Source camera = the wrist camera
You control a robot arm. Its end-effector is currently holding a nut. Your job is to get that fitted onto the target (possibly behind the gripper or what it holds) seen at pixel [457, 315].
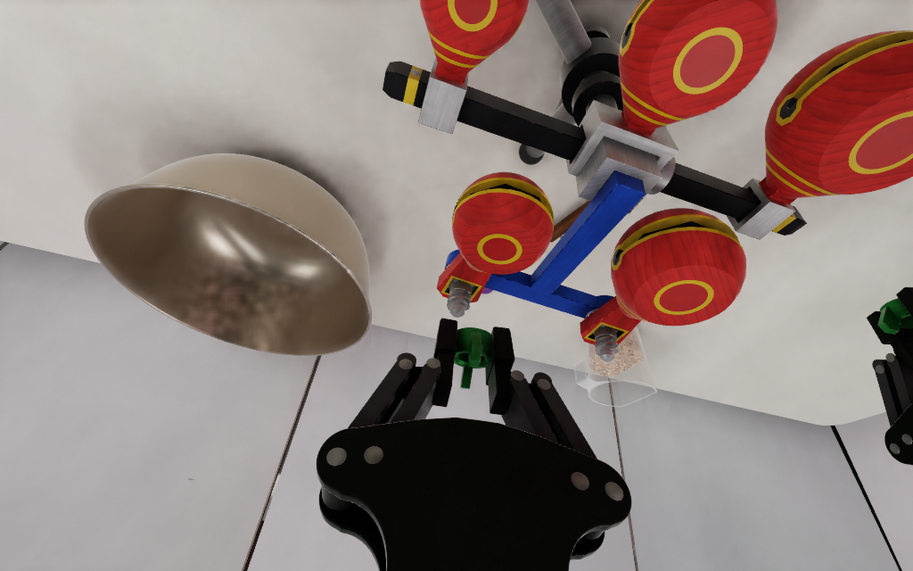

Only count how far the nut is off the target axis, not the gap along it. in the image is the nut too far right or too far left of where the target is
too far right
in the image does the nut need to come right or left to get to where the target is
left
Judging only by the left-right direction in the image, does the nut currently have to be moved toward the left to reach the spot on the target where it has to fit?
Yes
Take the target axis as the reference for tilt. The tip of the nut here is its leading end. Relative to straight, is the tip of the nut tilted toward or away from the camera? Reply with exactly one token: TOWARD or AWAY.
TOWARD
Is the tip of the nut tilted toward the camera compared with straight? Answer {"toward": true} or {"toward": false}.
{"toward": true}
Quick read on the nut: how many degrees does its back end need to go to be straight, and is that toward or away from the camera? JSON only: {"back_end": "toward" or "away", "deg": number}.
{"back_end": "toward", "deg": 3.8}
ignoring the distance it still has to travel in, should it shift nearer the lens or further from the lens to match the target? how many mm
further from the lens, 5.4 mm
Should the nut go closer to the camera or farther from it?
Farther
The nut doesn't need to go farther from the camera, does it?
Yes, it does.
